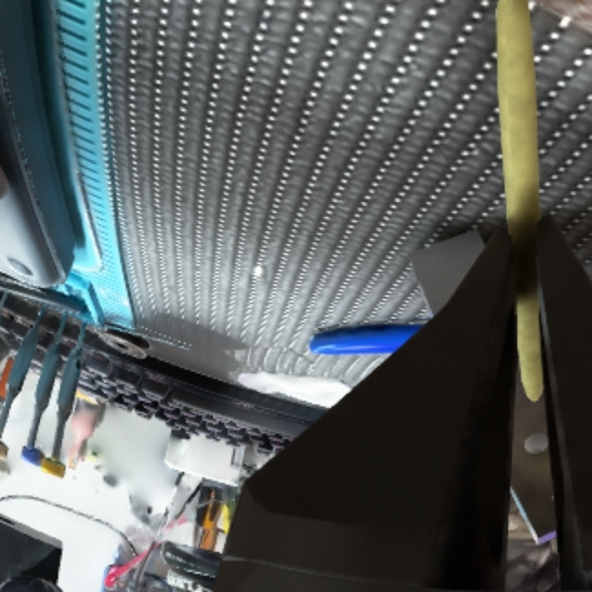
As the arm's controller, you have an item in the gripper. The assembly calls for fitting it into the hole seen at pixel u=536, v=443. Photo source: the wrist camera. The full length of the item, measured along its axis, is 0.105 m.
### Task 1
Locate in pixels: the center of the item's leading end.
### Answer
[534, 399]
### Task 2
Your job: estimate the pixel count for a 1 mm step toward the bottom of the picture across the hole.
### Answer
3.3
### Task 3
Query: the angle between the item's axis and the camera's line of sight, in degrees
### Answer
32.3°
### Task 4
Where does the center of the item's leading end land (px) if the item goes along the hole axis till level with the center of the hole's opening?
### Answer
[535, 418]
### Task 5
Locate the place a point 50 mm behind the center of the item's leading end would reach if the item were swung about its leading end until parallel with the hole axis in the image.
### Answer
[533, 321]
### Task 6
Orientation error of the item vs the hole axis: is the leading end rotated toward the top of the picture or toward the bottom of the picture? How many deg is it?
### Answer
down, 15.5°
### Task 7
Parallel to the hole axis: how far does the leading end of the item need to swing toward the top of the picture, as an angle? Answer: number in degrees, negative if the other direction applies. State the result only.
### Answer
15.5
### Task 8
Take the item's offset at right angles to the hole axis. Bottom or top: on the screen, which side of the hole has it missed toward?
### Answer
top
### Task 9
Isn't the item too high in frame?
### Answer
Yes
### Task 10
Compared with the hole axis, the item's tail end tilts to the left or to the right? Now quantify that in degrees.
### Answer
left, 1.7°
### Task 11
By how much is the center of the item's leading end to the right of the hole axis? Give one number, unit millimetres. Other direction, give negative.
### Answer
-0.4
